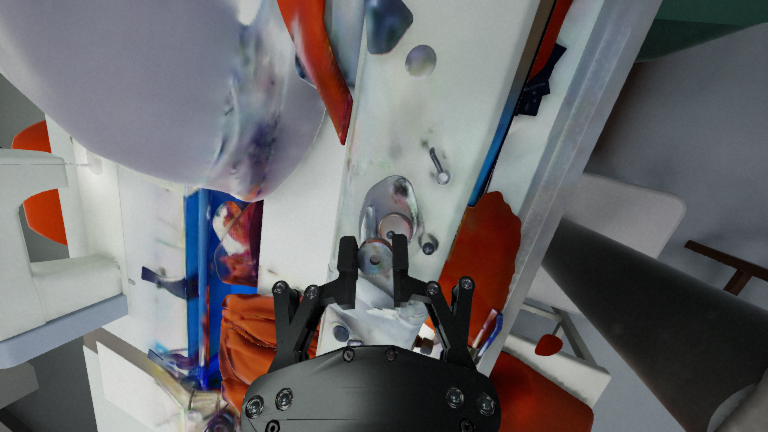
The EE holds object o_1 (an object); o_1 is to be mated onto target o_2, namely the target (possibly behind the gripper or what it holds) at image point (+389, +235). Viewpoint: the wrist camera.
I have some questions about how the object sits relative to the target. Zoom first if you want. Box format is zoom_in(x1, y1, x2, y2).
zoom_in(320, 190, 420, 290)
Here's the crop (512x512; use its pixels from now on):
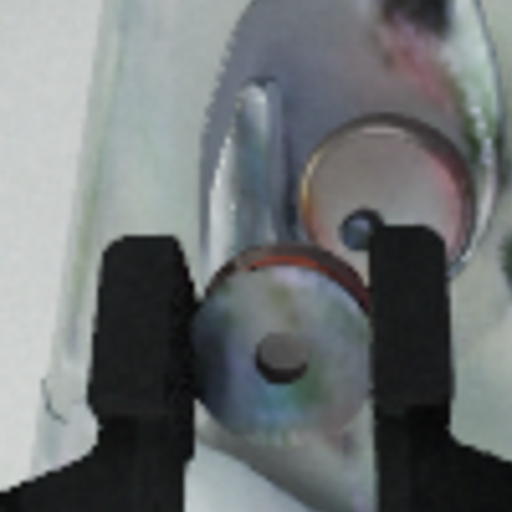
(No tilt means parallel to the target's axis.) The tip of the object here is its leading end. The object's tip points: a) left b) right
a
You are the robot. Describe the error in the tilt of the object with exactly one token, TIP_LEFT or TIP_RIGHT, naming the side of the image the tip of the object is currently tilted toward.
TIP_LEFT
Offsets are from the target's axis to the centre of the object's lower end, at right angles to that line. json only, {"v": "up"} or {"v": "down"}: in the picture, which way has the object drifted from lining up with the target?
{"v": "down"}
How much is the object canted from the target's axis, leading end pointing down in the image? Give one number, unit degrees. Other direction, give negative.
0
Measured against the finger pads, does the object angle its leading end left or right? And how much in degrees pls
Right, 1°
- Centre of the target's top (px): (357, 234)
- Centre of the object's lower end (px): (287, 329)
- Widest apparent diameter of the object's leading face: 183 px
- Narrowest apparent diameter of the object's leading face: 172 px
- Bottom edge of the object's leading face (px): (288, 414)
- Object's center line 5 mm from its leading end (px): (284, 346)
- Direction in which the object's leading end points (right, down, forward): [0.03, -0.22, 0.97]
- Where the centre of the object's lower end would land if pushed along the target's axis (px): (355, 250)
